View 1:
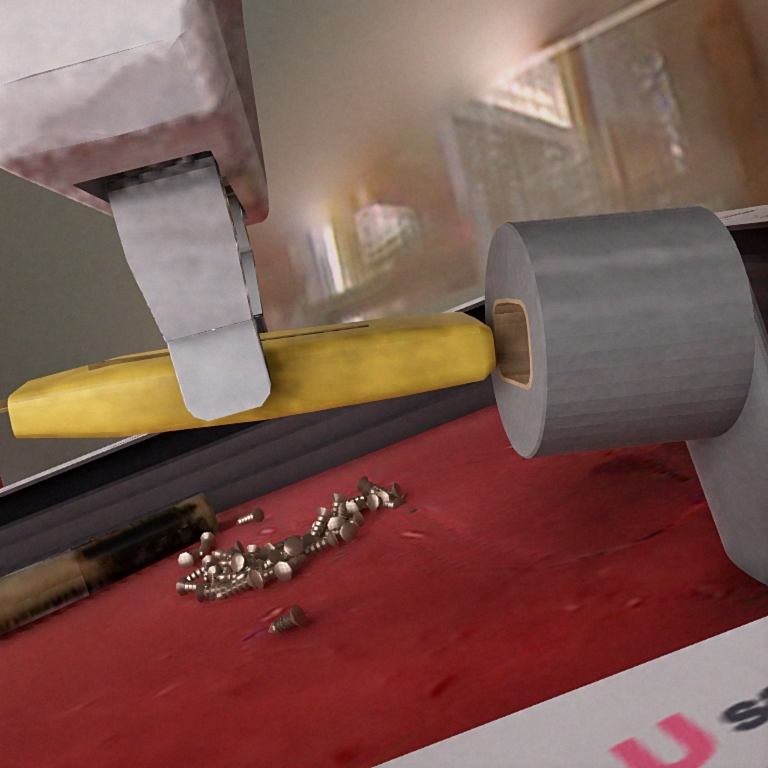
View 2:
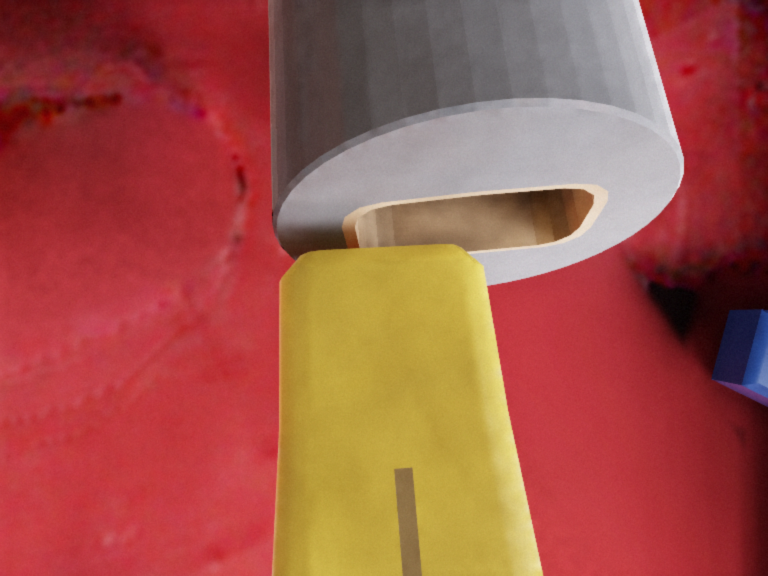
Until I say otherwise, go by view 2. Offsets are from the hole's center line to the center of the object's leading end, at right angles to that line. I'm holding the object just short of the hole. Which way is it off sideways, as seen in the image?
Left.
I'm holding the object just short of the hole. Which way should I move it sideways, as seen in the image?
Right.
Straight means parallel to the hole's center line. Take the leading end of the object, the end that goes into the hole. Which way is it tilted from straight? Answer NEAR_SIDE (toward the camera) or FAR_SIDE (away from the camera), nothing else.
NEAR_SIDE
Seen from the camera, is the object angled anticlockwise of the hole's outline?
No
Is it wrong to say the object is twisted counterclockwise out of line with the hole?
Yes
